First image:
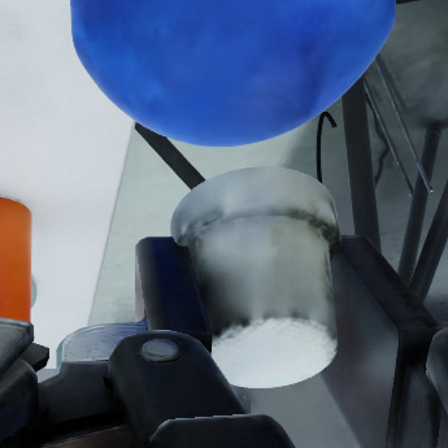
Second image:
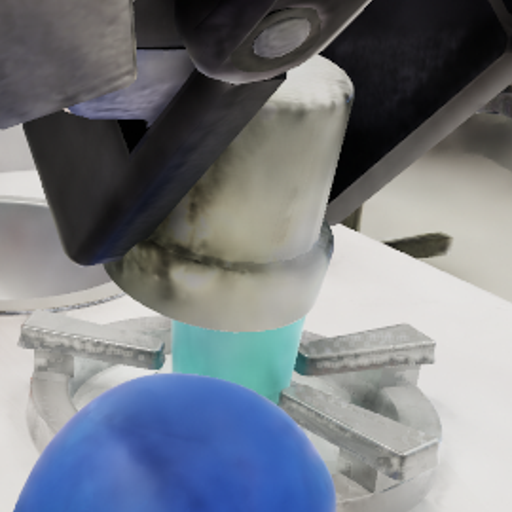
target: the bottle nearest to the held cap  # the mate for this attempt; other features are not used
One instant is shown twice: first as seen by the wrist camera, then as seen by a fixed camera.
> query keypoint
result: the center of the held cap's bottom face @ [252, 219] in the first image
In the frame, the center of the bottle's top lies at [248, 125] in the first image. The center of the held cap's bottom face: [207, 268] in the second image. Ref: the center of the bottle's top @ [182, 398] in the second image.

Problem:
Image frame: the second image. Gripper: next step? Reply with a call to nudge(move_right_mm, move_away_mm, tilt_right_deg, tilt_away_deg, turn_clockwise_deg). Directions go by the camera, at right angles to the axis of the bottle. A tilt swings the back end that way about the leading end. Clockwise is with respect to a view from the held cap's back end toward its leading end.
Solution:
nudge(-1.4, 0.8, -8, 11, 0)
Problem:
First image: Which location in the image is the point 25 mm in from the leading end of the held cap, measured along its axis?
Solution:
[270, 357]
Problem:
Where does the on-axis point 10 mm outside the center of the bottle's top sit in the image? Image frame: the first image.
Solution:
[251, 180]
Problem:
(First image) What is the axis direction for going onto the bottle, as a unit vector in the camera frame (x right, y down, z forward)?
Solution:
[0.00, -0.94, 0.35]
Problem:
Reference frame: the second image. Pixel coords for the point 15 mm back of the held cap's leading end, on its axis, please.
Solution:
[238, 152]
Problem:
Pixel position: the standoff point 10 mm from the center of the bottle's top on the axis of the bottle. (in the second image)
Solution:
[189, 324]
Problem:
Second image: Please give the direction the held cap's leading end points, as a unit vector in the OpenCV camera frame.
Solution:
[-0.11, 0.82, 0.56]
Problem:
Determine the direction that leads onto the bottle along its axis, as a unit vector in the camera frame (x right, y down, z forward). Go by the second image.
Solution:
[-0.02, 0.92, 0.38]
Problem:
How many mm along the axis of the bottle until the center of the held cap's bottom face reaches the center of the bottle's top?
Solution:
17.6 mm
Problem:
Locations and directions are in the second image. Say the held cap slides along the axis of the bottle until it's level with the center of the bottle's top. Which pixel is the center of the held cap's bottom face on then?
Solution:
[193, 403]
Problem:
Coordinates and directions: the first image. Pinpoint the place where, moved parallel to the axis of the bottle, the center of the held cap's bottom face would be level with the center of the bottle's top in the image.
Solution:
[245, 121]
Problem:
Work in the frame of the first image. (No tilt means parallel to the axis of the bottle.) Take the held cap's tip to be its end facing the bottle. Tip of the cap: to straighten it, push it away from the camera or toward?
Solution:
Toward
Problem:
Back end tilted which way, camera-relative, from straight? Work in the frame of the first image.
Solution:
Toward the camera.
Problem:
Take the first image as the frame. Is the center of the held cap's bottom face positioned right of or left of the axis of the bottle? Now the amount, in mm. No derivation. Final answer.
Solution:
Left, 0.3 mm
